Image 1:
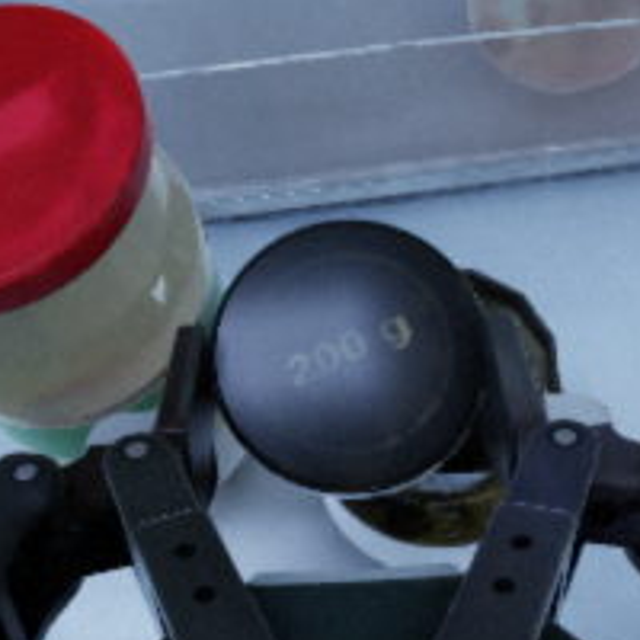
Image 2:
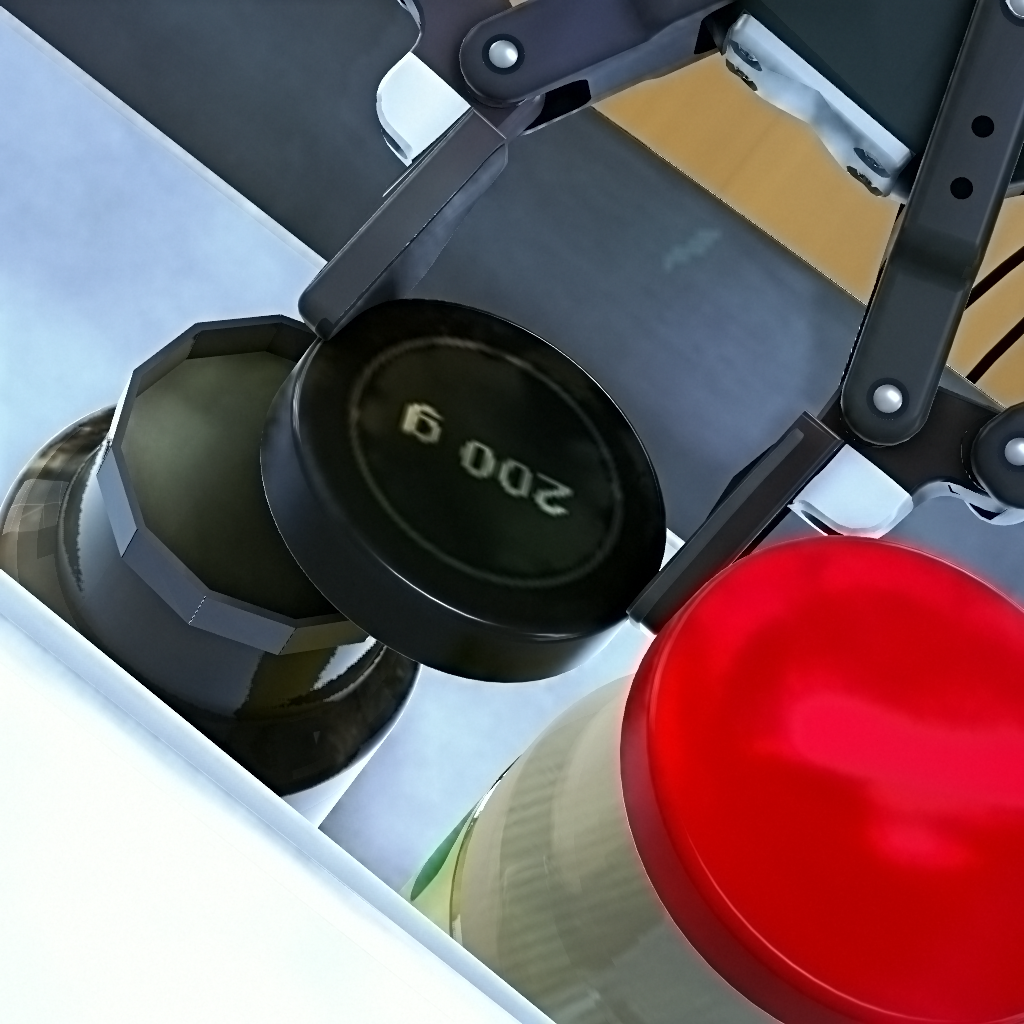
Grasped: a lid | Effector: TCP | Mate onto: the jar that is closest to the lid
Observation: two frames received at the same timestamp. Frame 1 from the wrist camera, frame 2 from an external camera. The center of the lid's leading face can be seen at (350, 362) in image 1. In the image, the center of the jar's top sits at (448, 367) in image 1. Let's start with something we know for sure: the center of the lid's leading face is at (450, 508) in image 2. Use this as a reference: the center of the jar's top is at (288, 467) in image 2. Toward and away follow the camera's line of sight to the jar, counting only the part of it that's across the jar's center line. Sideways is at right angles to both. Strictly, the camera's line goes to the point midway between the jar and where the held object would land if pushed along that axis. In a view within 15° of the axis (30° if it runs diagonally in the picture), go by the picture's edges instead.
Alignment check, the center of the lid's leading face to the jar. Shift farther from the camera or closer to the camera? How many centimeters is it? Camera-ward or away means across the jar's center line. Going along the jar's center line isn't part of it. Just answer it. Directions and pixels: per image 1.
Farther, 0.57 cm
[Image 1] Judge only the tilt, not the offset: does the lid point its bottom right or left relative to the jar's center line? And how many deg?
Left, 1°
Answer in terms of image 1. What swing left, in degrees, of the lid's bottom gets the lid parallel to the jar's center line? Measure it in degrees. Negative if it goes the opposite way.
-1
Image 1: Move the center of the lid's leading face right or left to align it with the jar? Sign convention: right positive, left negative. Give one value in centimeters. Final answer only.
+2.19
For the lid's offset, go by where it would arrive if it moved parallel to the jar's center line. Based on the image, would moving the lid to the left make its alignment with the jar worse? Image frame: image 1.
Yes
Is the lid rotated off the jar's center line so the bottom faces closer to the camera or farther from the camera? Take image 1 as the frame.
Farther
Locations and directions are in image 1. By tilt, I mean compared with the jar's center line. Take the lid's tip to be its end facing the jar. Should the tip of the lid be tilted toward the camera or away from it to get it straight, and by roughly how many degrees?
Toward the camera, 10°
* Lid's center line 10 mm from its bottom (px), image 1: (349, 353)
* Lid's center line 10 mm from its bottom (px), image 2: (481, 467)
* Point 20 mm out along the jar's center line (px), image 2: (330, 397)
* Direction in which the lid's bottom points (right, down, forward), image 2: [-0.45, 0.56, 0.69]
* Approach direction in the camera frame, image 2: [-0.35, 0.48, 0.81]
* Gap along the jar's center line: 1.51 cm
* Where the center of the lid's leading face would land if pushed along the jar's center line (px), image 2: (415, 557)
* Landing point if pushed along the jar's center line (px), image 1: (352, 386)
